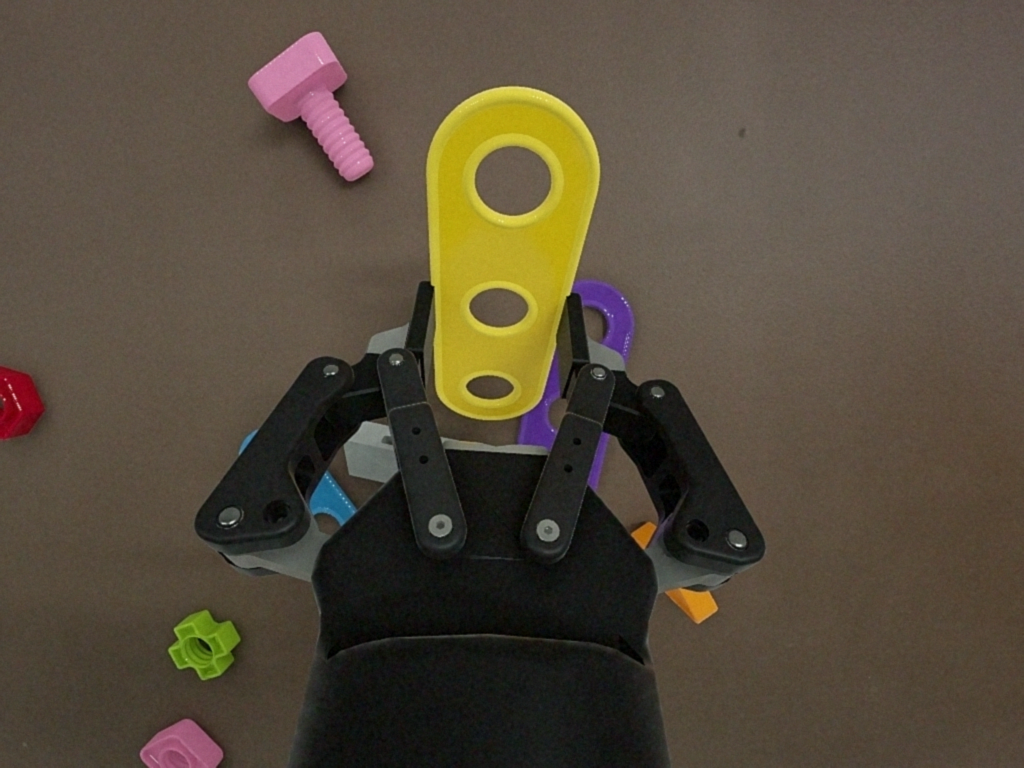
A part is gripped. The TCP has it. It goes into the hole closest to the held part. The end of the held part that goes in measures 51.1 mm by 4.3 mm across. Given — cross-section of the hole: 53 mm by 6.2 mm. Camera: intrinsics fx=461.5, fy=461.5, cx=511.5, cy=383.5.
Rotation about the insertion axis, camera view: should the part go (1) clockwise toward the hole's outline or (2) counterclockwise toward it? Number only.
1
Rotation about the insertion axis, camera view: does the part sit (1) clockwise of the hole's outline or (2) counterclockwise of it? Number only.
2
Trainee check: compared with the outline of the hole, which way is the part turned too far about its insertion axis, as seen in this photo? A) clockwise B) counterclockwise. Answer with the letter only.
B
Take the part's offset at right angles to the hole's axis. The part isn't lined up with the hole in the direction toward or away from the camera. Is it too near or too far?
Too near
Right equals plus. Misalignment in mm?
32 mm
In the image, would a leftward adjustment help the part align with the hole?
Yes
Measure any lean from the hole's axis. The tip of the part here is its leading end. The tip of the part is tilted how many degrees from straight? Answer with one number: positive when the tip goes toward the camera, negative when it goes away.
-13°
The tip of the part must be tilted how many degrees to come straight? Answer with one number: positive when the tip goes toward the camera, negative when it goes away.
+13°
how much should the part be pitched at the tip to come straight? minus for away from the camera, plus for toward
+13°
